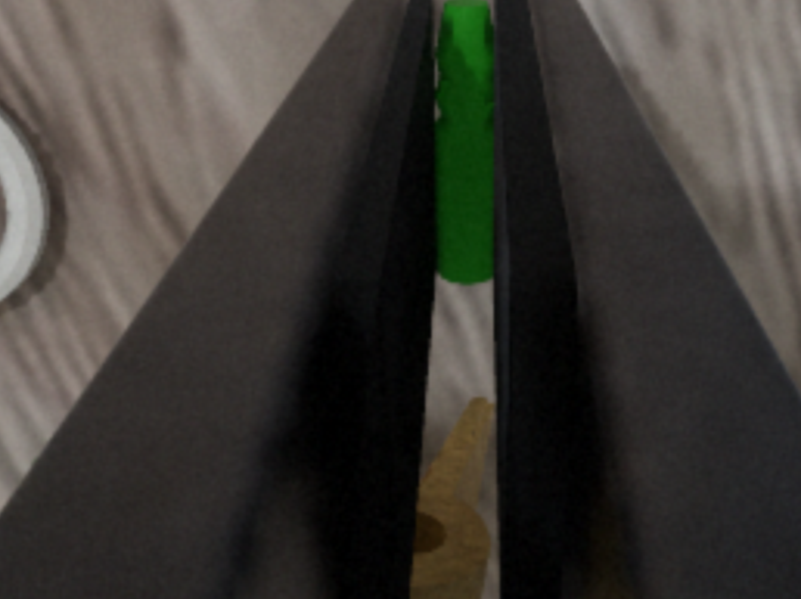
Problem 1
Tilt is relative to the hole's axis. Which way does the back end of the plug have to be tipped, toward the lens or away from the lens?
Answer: Away from the lens

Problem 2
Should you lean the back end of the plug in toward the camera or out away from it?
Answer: away

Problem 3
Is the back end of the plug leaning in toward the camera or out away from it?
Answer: toward

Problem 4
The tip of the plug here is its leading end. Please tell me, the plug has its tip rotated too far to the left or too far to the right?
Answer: Too far to the right.

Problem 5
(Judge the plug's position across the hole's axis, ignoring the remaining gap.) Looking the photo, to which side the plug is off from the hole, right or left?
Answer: Right
